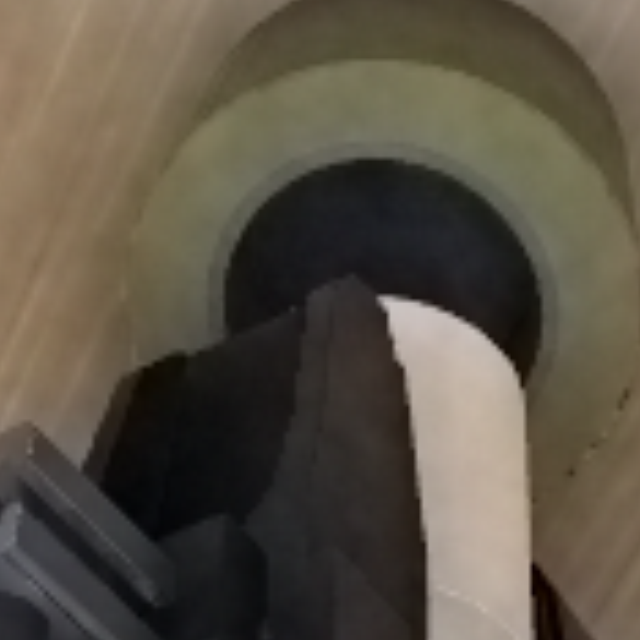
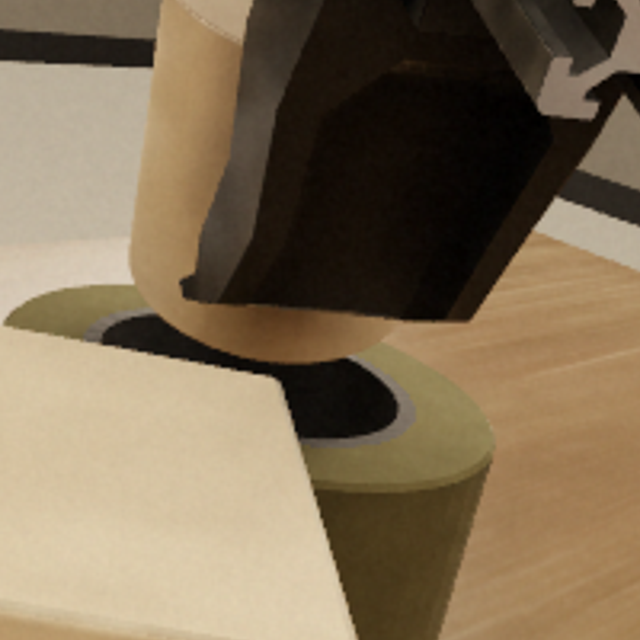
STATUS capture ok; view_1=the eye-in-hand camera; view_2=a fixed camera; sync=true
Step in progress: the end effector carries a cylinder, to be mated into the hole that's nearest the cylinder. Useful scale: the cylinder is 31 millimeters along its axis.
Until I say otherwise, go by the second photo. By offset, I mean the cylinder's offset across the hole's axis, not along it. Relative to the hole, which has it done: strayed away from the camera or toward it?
toward
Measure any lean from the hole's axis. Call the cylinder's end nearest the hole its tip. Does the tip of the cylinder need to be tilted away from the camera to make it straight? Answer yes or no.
no
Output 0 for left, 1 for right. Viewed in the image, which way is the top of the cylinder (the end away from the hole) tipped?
0
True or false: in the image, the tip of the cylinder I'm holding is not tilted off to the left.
True
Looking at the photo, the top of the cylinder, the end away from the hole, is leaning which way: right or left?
left
